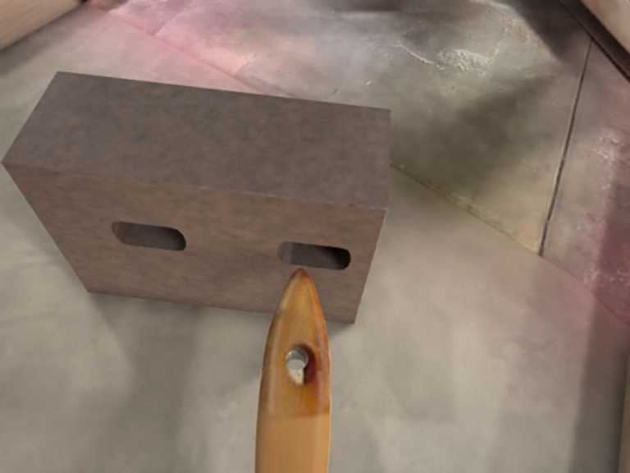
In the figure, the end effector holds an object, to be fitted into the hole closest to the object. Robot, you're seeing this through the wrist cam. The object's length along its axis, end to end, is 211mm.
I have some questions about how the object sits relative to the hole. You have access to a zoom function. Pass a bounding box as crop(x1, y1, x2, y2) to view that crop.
crop(180, 143, 510, 473)
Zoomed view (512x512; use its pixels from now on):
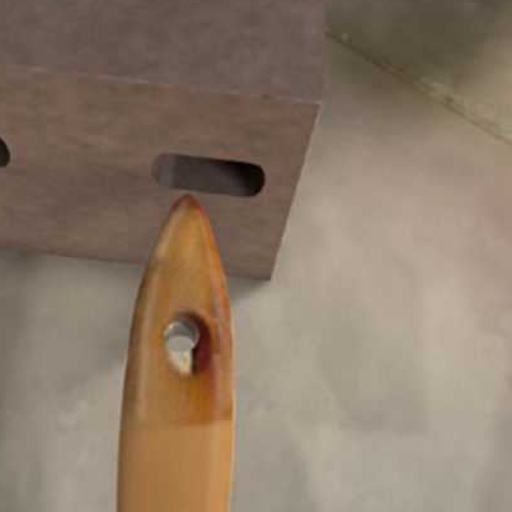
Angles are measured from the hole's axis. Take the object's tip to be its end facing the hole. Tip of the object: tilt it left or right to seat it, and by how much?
Right by 4°
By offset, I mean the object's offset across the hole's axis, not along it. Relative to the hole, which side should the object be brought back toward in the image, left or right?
Right
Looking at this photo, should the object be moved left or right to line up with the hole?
It should be moved right.
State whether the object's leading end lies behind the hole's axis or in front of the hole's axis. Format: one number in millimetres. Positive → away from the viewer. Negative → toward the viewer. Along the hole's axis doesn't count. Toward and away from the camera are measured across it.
-2
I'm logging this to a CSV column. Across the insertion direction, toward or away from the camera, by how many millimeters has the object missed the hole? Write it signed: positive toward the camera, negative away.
2
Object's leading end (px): (187, 196)
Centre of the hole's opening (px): (208, 175)
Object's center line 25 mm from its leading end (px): (182, 308)
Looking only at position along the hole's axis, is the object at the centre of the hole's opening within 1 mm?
No
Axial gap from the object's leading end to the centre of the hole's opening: 7 mm
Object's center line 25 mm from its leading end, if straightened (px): (172, 307)
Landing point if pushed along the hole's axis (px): (191, 168)
